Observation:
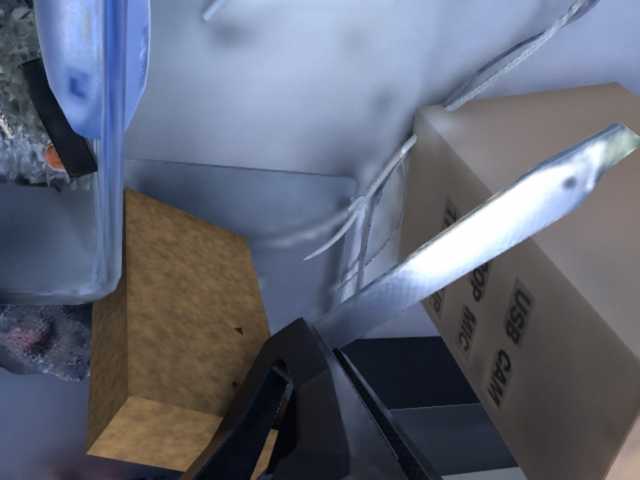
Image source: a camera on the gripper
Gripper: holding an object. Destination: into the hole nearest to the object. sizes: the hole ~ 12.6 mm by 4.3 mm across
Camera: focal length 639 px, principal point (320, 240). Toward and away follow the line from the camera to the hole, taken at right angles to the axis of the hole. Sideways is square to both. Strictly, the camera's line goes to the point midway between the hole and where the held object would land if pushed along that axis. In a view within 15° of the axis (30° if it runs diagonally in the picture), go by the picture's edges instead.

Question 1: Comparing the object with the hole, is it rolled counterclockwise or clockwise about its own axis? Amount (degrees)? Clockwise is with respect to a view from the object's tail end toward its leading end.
clockwise, 13°
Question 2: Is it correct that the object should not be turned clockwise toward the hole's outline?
Yes
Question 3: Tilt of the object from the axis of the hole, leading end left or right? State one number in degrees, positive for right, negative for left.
-15
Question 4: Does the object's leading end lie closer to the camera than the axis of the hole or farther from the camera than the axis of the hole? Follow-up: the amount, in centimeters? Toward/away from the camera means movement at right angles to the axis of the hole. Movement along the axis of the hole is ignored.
farther, 0.2 cm
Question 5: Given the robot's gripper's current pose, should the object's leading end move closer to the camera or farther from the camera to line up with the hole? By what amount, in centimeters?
closer, 0.2 cm
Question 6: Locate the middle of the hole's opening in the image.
(251, 392)
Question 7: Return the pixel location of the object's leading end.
(253, 382)
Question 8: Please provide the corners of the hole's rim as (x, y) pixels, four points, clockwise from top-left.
(231, 381), (268, 391), (271, 403), (233, 393)
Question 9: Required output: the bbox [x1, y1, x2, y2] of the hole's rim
[231, 381, 271, 403]
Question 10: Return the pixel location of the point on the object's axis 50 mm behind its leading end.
(397, 291)
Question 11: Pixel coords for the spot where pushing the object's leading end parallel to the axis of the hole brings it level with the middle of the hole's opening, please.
(251, 385)
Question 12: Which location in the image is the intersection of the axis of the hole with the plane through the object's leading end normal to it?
(254, 389)
